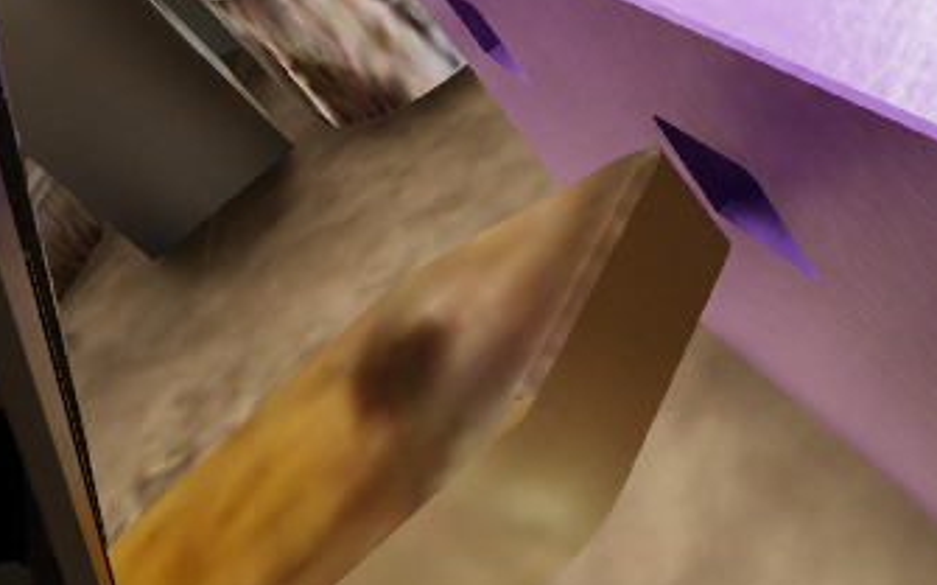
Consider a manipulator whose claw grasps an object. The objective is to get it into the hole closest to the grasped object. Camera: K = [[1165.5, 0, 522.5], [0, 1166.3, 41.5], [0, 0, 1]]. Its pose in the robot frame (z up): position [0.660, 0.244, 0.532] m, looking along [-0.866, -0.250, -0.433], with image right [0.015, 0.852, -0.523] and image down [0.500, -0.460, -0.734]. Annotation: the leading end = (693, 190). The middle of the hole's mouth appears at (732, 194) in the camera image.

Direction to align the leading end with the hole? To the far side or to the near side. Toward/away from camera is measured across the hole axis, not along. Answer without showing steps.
far side
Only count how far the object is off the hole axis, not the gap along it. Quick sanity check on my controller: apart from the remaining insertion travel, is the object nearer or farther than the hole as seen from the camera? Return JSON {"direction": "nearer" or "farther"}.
{"direction": "nearer"}
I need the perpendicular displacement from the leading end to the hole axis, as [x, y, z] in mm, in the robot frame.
[-1.6, -0.8, -4.9]
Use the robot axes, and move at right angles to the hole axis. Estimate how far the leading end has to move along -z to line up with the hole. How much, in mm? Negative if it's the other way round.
4.9
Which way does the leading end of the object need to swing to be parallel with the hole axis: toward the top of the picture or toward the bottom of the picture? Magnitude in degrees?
down, 2°
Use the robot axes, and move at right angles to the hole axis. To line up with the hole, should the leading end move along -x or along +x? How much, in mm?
-x, 1.6 mm
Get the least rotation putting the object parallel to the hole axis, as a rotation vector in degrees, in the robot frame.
[-2, -1, 0]
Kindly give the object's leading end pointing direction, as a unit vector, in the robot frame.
[-0.45, 0.89, 0.04]
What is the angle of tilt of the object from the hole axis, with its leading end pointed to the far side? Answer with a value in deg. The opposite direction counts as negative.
-1
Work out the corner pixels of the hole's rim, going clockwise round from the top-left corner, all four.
(647, 110), (751, 173), (824, 286), (716, 212)
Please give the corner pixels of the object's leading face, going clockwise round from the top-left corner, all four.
(647, 135), (666, 147), (739, 244), (718, 230)
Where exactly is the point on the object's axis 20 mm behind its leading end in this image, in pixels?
(537, 339)
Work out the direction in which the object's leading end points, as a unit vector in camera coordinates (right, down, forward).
[0.73, -0.66, 0.15]
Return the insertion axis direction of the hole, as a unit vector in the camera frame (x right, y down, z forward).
[0.76, -0.63, 0.16]
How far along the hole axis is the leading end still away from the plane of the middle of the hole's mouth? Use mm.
3.4 mm
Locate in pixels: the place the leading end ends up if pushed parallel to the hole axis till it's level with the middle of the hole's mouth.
(719, 166)
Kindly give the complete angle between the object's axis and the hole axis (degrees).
2°
